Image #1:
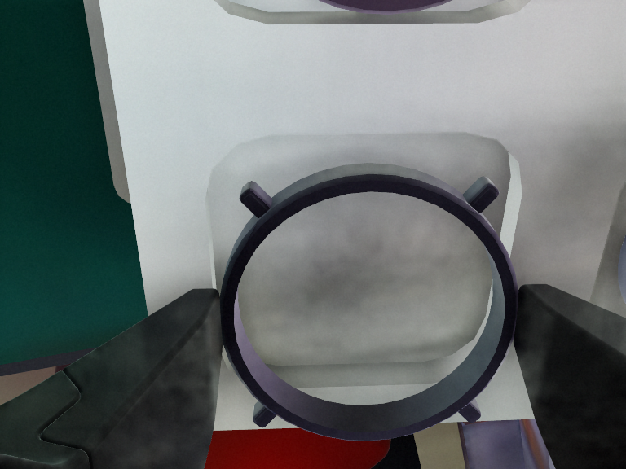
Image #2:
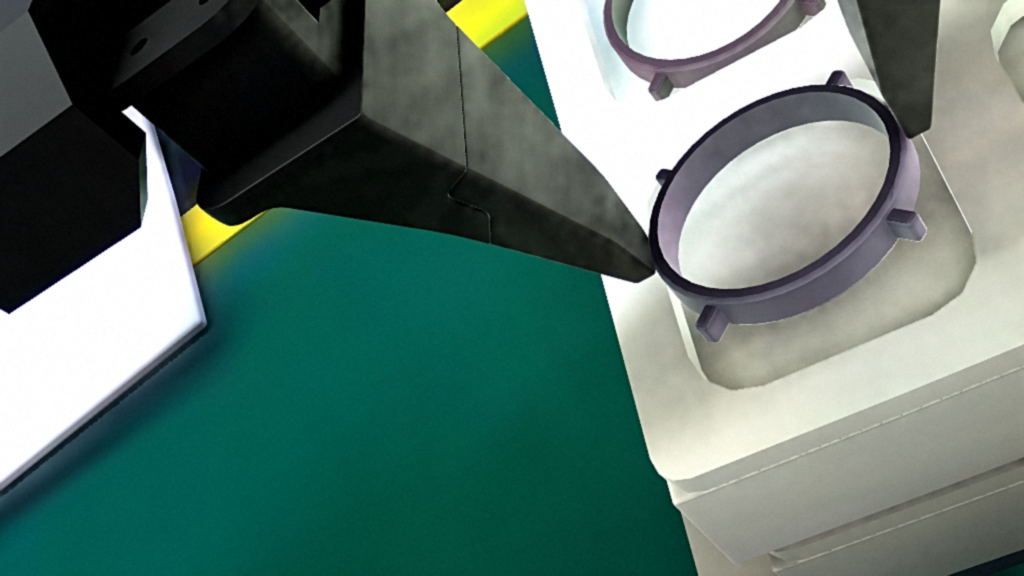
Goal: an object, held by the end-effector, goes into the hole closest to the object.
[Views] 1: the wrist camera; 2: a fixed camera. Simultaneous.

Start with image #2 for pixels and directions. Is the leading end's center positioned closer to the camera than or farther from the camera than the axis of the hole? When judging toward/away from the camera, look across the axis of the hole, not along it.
Closer
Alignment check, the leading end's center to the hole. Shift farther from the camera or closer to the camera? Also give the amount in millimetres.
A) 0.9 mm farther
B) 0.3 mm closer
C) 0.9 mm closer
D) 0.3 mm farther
A
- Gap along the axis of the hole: 6.0 mm
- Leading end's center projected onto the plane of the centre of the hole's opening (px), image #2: [798, 231]
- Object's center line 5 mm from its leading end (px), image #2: [774, 195]
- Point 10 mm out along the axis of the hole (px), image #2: [777, 197]
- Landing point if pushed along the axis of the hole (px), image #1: [361, 276]
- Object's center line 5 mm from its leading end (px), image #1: [367, 312]
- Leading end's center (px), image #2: [786, 214]
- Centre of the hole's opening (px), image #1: [361, 272]
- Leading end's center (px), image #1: [365, 298]
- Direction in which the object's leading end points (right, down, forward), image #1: [-0.01, -0.37, 0.93]
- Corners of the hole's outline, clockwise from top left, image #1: [199, 132], [535, 128], [486, 382], [218, 391]
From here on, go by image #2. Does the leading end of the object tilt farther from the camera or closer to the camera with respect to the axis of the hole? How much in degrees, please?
11° closer
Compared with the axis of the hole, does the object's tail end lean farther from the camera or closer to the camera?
Farther
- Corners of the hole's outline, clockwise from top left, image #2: [634, 182], [884, 57], [1001, 286], [702, 412]
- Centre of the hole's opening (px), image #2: [796, 227]
